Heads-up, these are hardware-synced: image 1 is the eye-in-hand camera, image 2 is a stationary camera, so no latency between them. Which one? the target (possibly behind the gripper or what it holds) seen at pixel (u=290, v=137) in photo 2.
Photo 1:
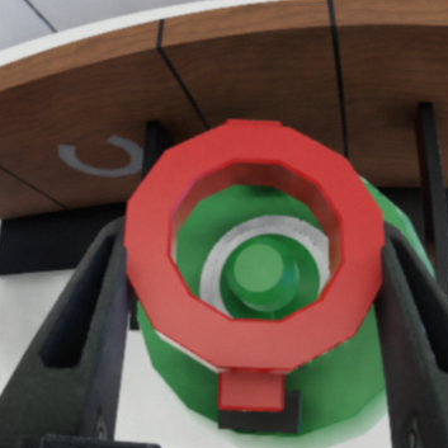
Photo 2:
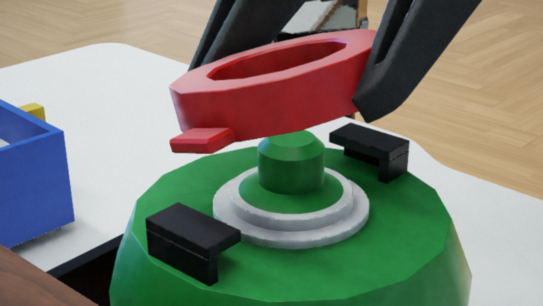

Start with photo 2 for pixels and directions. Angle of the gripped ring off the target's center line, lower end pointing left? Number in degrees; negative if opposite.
-13

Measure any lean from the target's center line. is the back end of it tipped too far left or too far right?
left

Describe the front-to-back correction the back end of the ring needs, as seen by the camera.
Leaning toward the camera
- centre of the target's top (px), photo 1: (258, 267)
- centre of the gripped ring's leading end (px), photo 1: (253, 254)
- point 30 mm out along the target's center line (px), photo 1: (232, 232)
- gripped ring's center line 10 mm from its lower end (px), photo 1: (255, 241)
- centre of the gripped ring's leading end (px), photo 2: (288, 104)
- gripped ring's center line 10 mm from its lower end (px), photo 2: (280, 71)
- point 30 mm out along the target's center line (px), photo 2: (291, 38)
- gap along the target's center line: 10.3 mm
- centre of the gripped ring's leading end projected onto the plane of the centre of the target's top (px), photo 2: (288, 137)
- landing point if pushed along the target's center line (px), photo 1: (260, 265)
